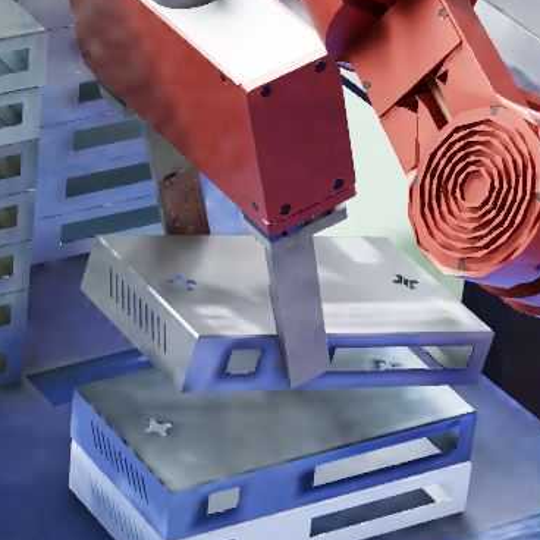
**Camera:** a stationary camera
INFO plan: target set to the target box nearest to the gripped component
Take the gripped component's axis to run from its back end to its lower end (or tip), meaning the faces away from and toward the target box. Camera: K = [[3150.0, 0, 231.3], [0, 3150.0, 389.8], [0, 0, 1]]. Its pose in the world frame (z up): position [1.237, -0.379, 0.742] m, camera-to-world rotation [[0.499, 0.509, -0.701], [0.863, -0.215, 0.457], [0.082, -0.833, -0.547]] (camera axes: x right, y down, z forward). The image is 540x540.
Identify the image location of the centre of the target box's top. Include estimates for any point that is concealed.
(276, 398)

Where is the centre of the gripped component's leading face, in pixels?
(280, 337)

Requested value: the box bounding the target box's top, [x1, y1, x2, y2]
[72, 312, 478, 492]

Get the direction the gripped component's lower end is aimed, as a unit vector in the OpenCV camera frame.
[-0.27, 0.86, 0.43]

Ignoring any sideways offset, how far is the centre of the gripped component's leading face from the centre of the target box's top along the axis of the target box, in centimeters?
3.83 cm

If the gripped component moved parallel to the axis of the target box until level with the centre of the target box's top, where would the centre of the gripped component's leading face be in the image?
(272, 407)

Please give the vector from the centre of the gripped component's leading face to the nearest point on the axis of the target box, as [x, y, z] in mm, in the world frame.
[-5.5, 5.2, 0.0]

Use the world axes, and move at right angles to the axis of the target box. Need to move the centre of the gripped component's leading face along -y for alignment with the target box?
No

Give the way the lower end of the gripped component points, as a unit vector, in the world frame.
[0.00, -0.23, -0.97]

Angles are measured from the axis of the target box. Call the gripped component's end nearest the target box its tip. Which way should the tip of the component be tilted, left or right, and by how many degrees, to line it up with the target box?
Right, 10.8 degrees

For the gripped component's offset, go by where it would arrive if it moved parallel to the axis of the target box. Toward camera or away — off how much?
7.5 mm toward the camera.

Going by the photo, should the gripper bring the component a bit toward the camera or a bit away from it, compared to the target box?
A bit away from the camera, 7.5 mm.

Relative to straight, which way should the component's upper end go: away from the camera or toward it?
Its upper end should go toward the camera.

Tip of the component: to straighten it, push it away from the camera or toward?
Away

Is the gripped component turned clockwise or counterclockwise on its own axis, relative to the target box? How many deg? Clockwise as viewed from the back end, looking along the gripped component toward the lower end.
0.1° counterclockwise

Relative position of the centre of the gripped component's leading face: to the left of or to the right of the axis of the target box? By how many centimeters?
0.12 cm left

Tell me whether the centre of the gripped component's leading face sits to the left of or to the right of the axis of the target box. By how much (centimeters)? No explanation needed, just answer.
0.12 cm left
